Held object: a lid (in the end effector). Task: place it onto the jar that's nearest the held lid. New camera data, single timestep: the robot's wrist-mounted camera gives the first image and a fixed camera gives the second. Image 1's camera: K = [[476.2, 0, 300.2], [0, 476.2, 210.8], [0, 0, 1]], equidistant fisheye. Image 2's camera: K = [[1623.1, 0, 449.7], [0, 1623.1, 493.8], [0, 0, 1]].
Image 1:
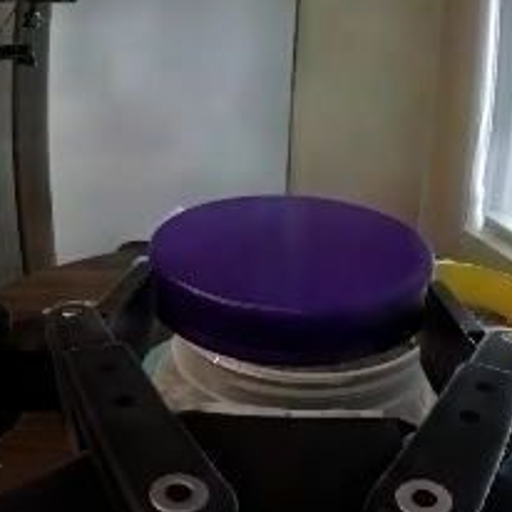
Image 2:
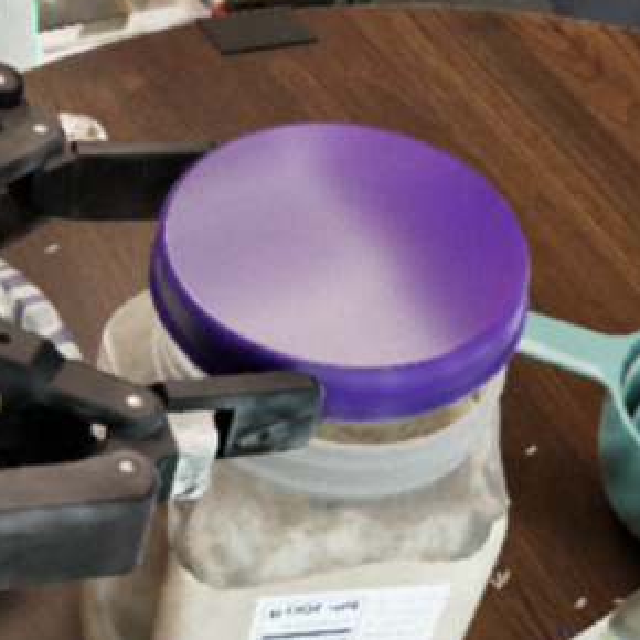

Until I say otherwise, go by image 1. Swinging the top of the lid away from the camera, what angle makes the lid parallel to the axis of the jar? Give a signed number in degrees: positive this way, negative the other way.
6

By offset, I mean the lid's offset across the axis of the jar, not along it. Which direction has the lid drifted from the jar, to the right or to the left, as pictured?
It has drifted to the left.

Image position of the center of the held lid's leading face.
(290, 278)

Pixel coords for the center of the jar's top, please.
(306, 302)

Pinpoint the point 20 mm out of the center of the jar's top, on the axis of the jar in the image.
(310, 245)

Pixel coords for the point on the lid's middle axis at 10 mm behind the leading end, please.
(291, 250)

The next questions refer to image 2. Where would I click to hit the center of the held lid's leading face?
(341, 281)

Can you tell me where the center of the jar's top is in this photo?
(338, 320)

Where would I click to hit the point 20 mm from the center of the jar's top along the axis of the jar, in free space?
(353, 261)

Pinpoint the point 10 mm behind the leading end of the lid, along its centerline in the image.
(345, 251)

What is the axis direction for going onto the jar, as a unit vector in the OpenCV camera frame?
[-0.24, 0.64, 0.73]

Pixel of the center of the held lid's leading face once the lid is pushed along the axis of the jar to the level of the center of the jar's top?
(335, 304)

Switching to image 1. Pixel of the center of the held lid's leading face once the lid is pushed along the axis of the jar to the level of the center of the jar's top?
(289, 300)

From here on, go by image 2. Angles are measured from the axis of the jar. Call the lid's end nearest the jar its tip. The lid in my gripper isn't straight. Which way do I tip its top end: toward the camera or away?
Away from the camera.

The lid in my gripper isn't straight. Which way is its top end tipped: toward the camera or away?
Toward the camera.
